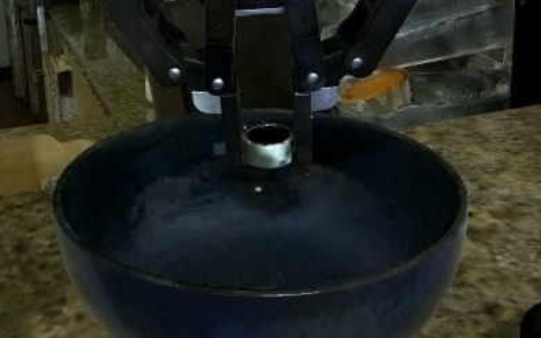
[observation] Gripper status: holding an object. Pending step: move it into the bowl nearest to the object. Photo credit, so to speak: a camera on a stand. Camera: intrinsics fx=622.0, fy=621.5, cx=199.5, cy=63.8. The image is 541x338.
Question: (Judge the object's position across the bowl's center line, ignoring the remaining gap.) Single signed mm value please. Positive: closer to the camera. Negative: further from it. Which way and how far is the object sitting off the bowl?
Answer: -9.9

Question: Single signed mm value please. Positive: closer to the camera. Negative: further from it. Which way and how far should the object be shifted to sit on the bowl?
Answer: 9.9

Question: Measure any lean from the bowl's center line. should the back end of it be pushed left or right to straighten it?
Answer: right

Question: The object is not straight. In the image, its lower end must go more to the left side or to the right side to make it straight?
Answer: left

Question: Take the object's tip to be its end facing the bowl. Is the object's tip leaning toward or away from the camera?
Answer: It's leaning away from the camera.

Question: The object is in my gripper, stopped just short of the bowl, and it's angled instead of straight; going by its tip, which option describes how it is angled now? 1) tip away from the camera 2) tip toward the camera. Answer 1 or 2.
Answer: 1

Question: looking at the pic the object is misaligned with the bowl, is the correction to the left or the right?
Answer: to the left

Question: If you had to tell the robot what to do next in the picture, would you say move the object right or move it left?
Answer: I'd say move it left.

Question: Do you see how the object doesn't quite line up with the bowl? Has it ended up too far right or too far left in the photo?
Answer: It's ended up too far right.
